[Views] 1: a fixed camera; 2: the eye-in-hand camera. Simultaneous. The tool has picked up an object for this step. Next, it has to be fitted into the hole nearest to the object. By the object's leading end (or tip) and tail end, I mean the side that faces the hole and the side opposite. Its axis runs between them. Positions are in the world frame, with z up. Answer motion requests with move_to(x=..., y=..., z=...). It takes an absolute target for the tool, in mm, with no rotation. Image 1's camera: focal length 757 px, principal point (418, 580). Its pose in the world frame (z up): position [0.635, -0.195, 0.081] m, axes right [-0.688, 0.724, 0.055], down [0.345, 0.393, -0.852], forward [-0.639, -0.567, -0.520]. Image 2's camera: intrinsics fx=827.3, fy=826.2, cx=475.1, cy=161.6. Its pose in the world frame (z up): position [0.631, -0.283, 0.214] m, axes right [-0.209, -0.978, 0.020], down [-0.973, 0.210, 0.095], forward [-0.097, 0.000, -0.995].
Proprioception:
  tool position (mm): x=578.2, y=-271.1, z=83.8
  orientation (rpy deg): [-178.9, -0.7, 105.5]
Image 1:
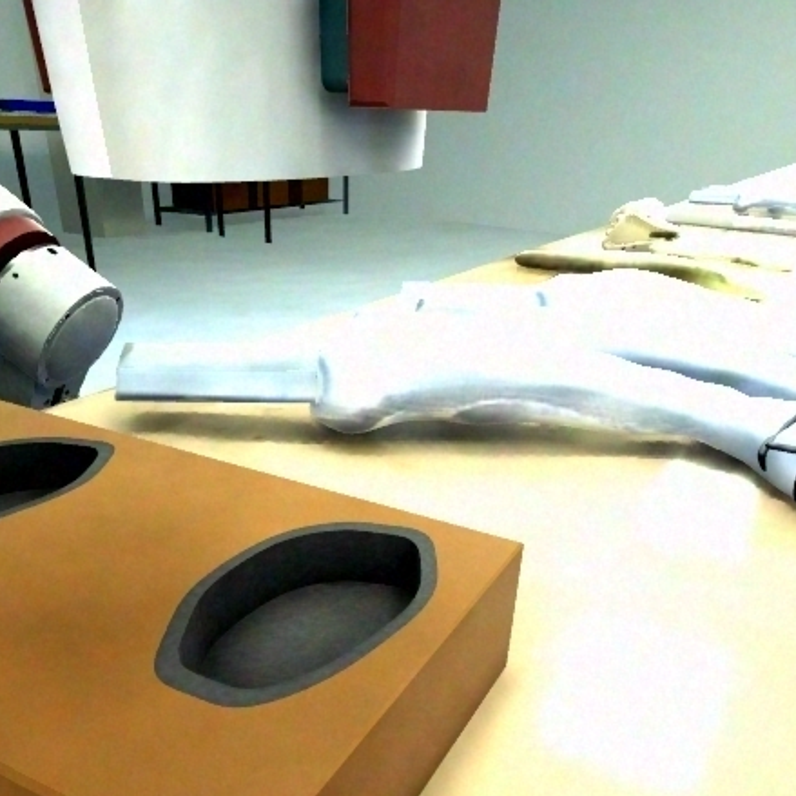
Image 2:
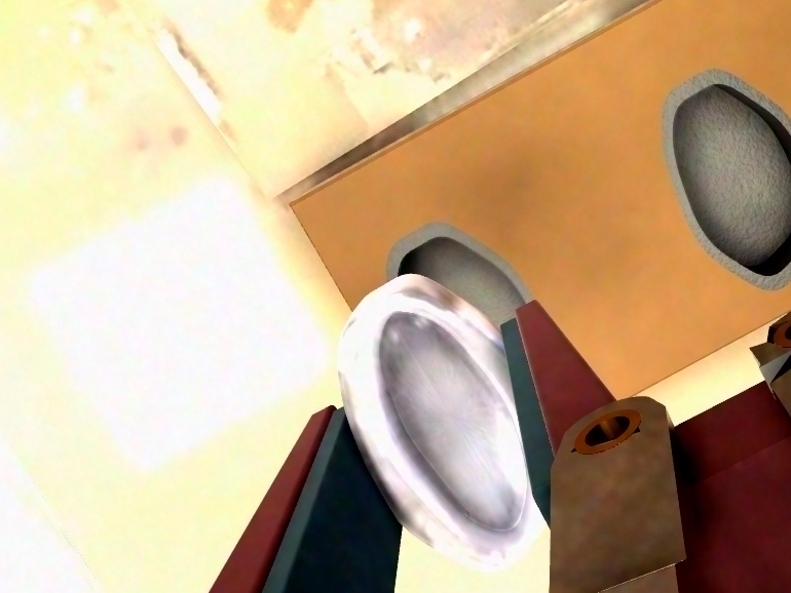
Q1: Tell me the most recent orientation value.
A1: [-178.9, -0.7, 105.5]
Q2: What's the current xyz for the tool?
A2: x=578.2, y=-271.1, z=83.8
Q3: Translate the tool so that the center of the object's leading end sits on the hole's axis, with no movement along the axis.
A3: move_to(x=571.9, y=-273.9, z=83.8)
